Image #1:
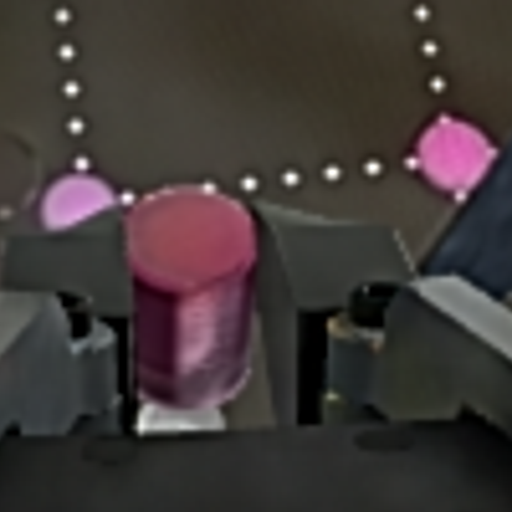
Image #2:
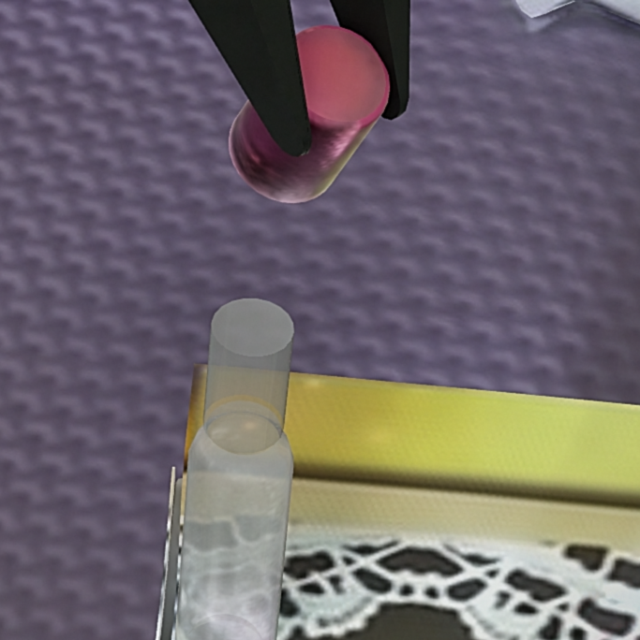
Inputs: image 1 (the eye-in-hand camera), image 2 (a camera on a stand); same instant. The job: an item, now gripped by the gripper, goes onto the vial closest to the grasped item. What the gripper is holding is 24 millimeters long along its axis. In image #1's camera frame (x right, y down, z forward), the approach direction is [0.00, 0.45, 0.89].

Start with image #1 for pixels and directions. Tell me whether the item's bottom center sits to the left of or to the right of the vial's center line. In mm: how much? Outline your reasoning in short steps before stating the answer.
Bottom at [183, 359], vial at [180, 429]
Gap along the axis ≈ 35.9 mm
Pushed straight on, it lands at [167, 423]
Its miss has a component of 12.7 px left
Scale that way ≈ 6.96 px/mm
Offset = 12.7 / 6.96 = 1.8 mm
=> left, 1.8 mm

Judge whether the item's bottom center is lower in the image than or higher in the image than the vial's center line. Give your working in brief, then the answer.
Bottom at [183, 359], vial at [180, 429]
Gap along the axis ≈ 35.9 mm
Pushed straight on, it lands at [167, 423]
Its miss has a component of 6.1 px toward the top of the picture
Scale that way ≈ 6.73 px/mm
Offset = 6.1 / 6.73 = 0.9 mm
=> higher

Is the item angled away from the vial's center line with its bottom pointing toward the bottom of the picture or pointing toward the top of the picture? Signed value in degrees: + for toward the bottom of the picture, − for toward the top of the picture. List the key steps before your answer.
Bottom at [183, 359]
20 mm back along its center line: [187, 254]
If it were straight, that would be at [194, 314]
The difference has a component of 64.9 px toward the top of the picture
At about 8.12 px/mm, that's 64.9 / 8.12 = 8.0 mm
Its top leans asin(8.0 / 20) = 24° that way, so its bottom points toward the bottom of the picture
=> 24

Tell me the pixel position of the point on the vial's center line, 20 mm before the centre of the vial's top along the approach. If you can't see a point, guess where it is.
[189, 396]

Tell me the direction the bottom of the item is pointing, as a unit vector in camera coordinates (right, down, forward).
[0.02, 0.77, 0.64]

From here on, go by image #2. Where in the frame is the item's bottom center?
[283, 151]

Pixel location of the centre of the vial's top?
[252, 327]

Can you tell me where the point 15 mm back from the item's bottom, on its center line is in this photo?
[317, 103]

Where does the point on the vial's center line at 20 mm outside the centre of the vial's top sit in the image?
[261, 231]

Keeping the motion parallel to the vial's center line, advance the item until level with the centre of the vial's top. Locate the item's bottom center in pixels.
[266, 326]

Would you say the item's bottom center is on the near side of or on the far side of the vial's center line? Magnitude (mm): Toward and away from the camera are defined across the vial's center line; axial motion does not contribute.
far side, 0.4 mm

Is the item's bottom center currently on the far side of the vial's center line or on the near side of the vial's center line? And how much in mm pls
far side, 0.4 mm
